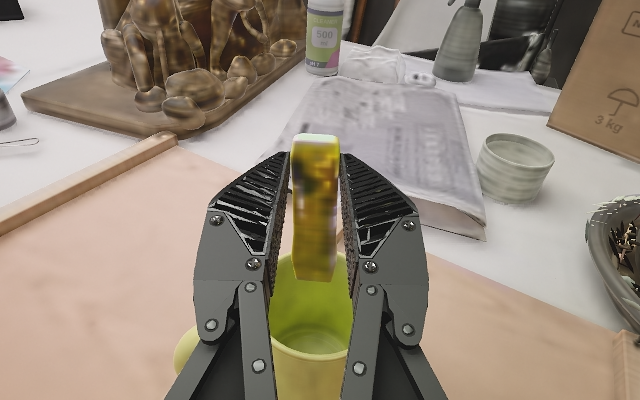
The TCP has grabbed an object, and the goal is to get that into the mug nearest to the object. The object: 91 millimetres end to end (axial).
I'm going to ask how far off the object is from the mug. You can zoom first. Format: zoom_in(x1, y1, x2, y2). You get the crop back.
zoom_in(150, 110, 440, 400)
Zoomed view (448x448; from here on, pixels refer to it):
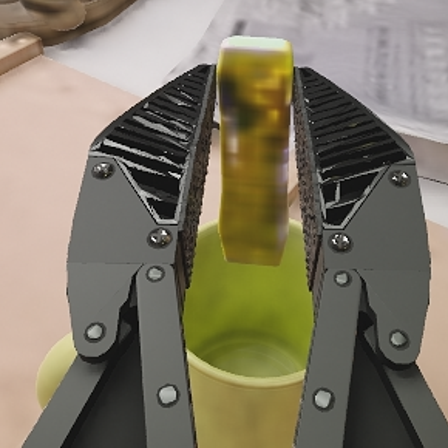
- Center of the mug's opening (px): (259, 286)
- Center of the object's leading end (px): (253, 258)
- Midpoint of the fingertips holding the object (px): (255, 73)
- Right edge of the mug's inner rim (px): (355, 295)
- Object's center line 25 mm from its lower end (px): (253, 210)
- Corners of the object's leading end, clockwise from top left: (227, 247), (282, 252), (280, 269), (223, 264)
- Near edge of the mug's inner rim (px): (251, 377)
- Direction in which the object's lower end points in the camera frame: [-0.01, 0.82, 0.57]
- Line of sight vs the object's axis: 43.5°
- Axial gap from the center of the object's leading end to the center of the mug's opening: 2 mm
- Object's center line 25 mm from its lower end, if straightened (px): (257, 213)
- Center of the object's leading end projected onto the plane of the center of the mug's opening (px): (253, 262)
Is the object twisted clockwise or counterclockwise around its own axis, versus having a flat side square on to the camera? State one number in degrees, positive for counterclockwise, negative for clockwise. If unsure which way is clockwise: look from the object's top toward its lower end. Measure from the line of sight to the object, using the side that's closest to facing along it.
-6.5
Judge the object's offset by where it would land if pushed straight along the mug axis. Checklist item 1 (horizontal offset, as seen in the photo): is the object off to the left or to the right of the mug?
Left
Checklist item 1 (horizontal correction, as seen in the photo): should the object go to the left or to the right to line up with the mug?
Right
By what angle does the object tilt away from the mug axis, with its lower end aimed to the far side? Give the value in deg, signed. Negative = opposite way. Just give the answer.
-3.7
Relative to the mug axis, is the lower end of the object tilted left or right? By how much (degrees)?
3.3° right
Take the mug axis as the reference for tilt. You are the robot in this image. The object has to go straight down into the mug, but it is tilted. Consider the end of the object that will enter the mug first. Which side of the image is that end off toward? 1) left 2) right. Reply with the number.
2
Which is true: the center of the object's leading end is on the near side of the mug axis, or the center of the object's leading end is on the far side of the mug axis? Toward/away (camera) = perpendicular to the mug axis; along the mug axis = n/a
Far side
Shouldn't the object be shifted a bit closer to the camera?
Yes
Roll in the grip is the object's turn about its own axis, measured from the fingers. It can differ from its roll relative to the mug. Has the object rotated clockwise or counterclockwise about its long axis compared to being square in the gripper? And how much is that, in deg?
5.8° clockwise
